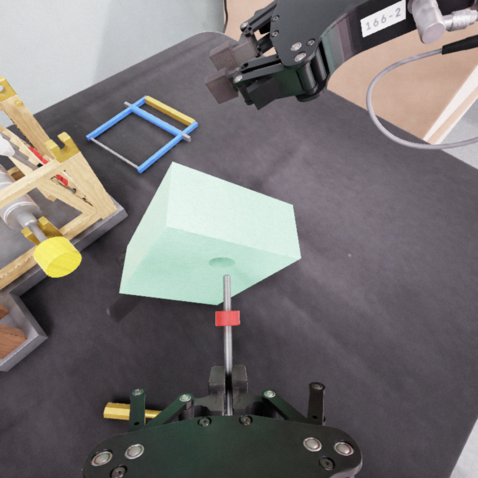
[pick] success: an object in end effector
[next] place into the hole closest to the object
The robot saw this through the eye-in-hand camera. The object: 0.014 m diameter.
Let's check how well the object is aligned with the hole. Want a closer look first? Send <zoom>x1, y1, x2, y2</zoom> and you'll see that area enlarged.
<zoom>160, 220, 300, 360</zoom>
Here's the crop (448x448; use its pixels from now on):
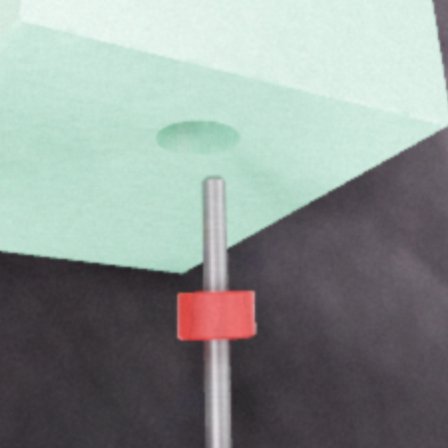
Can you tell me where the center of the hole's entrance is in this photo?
(197, 138)
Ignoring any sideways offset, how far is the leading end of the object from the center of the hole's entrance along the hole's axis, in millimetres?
11 mm
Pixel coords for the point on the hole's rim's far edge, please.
(198, 154)
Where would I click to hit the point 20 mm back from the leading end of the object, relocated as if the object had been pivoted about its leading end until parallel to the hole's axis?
(215, 282)
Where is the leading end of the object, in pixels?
(213, 176)
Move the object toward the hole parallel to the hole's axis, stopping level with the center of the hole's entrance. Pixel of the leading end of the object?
(212, 124)
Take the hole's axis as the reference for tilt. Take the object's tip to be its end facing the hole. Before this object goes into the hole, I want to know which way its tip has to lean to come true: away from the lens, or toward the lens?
Away from the lens
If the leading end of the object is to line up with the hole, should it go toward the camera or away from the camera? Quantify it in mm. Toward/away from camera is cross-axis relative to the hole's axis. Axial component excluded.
6 mm away
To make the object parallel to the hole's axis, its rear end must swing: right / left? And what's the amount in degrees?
0°
